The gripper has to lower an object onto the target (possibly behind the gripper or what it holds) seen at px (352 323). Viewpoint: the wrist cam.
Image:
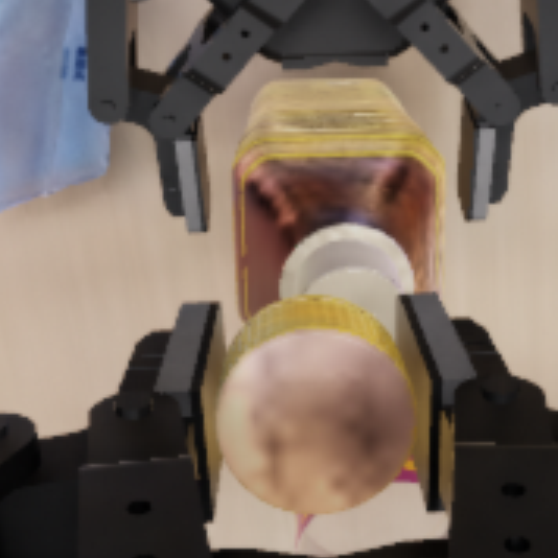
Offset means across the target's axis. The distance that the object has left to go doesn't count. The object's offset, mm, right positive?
-9 mm
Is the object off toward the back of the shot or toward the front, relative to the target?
Toward the front
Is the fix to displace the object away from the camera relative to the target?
Yes
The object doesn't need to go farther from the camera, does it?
Yes, it does.
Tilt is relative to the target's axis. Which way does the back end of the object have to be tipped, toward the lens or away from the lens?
Away from the lens
